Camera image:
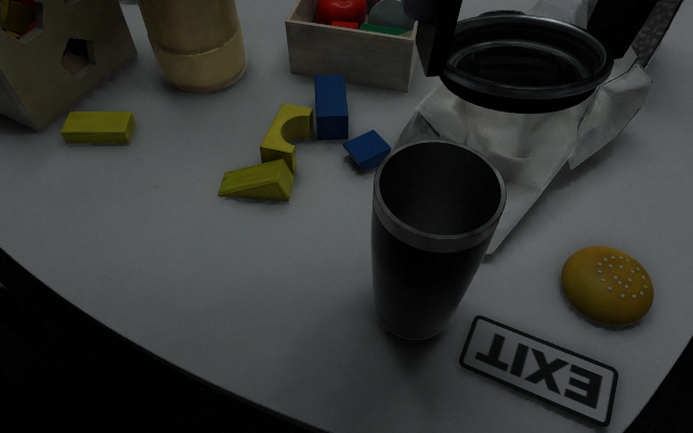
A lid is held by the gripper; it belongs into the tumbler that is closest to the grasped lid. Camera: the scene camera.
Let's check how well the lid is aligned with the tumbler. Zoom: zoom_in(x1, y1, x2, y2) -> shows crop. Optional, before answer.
zoom_in(330, 0, 680, 350)
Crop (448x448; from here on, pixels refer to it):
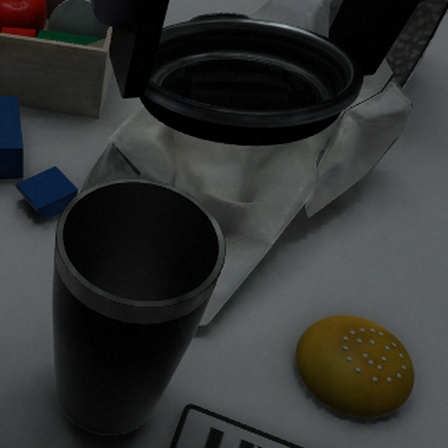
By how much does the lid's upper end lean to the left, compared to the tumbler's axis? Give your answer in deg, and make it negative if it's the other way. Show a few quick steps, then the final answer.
Leading end at [236, 95]
10 mm back along its center line: [241, 66]
If it were straight, that would be at [244, 69]
The difference has a component of 3.1 px to the left
At about 3.26 px/mm, that's 3.1 / 3.26 = 1.0 mm
Its upper end leans asin(1.0 / 10) = 6° that way, so its leading end points to the right
So: 6
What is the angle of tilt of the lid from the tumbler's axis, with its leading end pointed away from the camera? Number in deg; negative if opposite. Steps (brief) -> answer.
Leading end at [236, 95]
10 mm back along its center line: [241, 66]
If it were straight, that would be at [244, 69]
The difference has a component of 3.1 px further from the camera
At about 1.87 px/mm, that's 3.1 / 1.87 = 1.7 mm
Its upper end leans asin(1.7 / 10) = 10° that way, so its leading end points nearer to the camera
So: -10
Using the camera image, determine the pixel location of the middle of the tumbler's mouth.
[140, 237]
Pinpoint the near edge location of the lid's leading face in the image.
[224, 145]
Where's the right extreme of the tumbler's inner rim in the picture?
[218, 257]
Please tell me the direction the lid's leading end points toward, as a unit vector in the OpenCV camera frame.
[0.04, 0.74, 0.67]
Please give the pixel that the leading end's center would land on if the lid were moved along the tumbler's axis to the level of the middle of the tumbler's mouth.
[189, 242]
